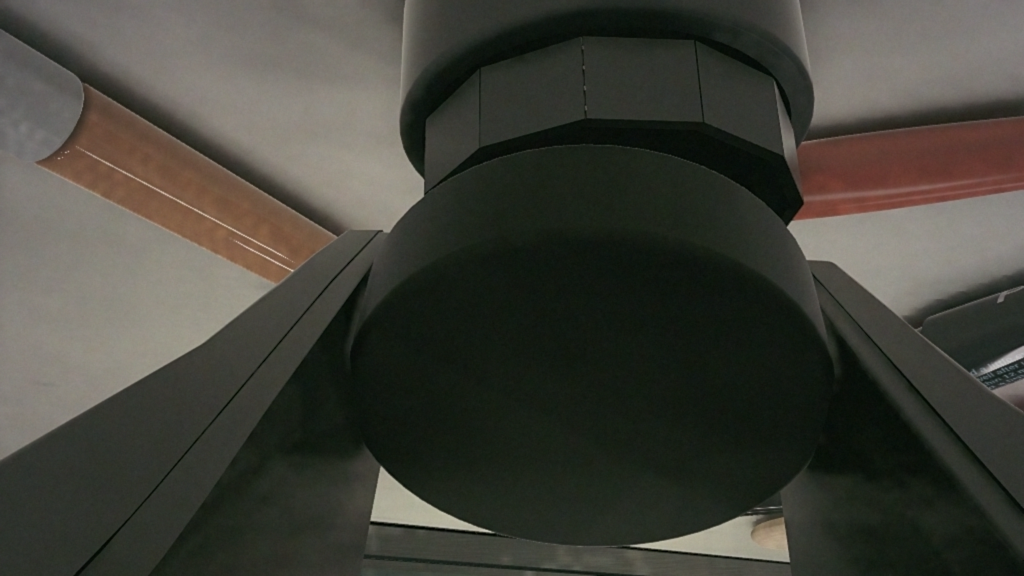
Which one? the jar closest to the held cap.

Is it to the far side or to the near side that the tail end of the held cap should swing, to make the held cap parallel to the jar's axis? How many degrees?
Far side, 23°
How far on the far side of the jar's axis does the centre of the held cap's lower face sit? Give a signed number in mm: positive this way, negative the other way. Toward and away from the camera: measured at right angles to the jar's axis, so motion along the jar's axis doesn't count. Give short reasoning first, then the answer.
Leading end at (586, 324), jar at (608, 223)
Gap along the axis ≈ 11.1 mm
Pushed straight on, it lands at (582, 232)
Its miss has a component of 8.2 px to the far side
Scale that way ≈ 4.08 px/mm
Offset = 8.2 / 4.08 = 2.0 mm
So: 2.0
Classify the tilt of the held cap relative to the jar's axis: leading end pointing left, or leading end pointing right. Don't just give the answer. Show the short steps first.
Leading end at (586, 324)
10 mm back along its center line: (585, 396)
If it were straight, that would be at (590, 415)
The difference has a component of 3.4 px left
At about 9.85 px/mm, that's 3.4 / 9.85 = 0.3 mm
Its tail end leans asin(0.3 / 10) = 2° that way, so its leading end points right
So: Right
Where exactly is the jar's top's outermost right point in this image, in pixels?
(800, 212)
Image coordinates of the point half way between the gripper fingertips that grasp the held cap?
(590, 236)
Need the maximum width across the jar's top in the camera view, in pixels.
377 px
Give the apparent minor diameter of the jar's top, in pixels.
175 px
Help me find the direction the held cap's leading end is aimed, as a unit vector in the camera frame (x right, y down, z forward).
[0.07, -0.69, 0.72]
